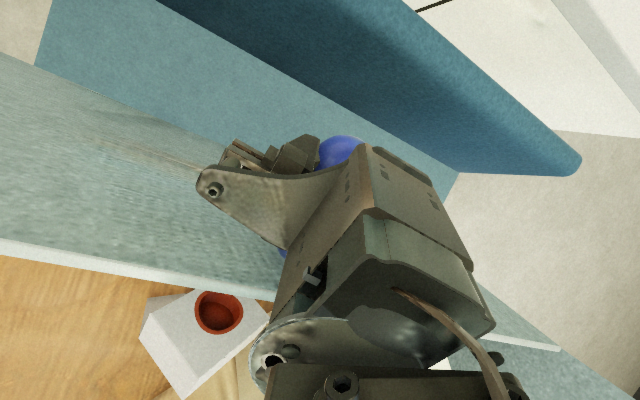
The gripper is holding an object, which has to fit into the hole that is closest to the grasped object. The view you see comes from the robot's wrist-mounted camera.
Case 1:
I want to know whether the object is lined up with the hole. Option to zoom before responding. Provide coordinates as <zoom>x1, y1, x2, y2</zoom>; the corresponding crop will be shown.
<zoom>140, 190, 350, 400</zoom>
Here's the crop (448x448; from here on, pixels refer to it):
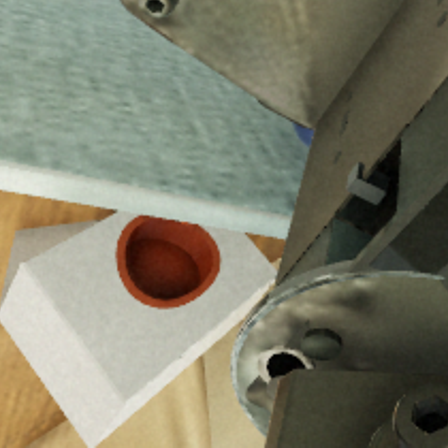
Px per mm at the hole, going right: 3.1
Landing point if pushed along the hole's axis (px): [198, 294]
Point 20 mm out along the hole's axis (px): [192, 223]
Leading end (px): [309, 145]

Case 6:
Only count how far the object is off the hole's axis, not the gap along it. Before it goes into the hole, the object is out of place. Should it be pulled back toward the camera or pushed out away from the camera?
Pushed out

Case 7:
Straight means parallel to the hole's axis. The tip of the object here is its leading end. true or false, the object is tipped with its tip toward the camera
true

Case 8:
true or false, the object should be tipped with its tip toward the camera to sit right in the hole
false
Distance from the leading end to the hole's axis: 15.4 mm
